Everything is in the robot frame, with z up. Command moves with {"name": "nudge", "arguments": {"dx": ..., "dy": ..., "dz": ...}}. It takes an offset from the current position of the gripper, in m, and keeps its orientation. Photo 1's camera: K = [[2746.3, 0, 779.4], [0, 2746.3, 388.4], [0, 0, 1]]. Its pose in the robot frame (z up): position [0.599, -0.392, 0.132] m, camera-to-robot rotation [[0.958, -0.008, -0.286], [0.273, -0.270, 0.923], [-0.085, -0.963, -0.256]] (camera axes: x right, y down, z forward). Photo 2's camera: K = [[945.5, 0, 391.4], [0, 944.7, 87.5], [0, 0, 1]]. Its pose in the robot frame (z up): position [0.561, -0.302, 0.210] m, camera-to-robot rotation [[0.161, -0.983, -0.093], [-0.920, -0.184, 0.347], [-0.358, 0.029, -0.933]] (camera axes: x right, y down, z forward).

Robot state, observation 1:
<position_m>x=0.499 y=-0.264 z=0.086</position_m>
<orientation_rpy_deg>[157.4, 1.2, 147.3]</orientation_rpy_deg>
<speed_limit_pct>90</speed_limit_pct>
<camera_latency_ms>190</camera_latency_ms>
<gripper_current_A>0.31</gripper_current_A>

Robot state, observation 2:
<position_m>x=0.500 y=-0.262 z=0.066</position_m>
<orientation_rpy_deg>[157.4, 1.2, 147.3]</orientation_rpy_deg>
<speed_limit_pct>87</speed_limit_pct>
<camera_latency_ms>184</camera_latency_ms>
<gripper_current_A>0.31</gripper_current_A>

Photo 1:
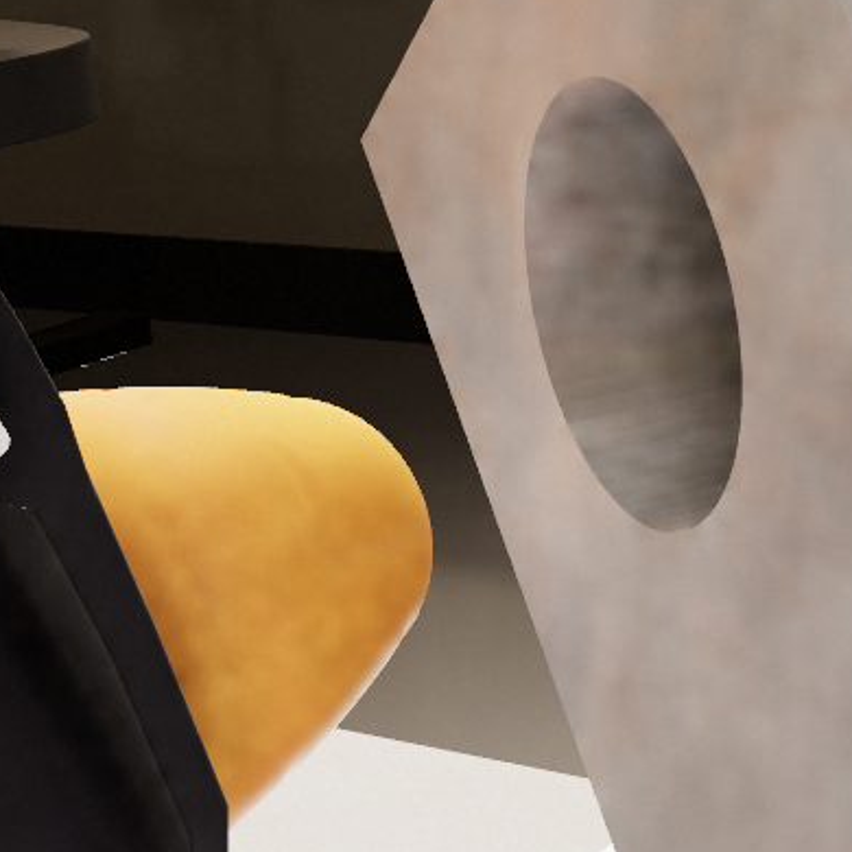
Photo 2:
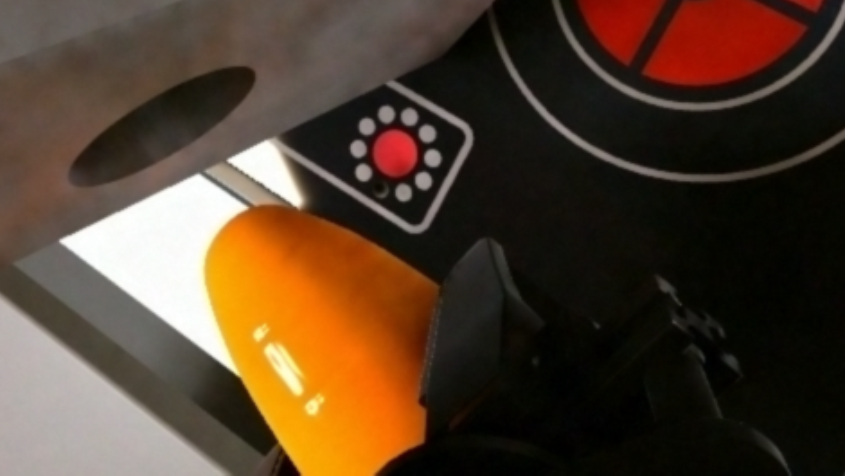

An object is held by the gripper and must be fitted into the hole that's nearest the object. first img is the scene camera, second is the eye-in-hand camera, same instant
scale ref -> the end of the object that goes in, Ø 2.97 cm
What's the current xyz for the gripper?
x=0.500 y=-0.262 z=0.066

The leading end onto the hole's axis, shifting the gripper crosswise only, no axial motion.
{"name": "nudge", "arguments": {"dx": 0.005, "dy": -0.005, "dz": 0.011}}

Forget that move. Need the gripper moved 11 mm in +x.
{"name": "nudge", "arguments": {"dx": 0.011, "dy": 0.000, "dz": 0.000}}
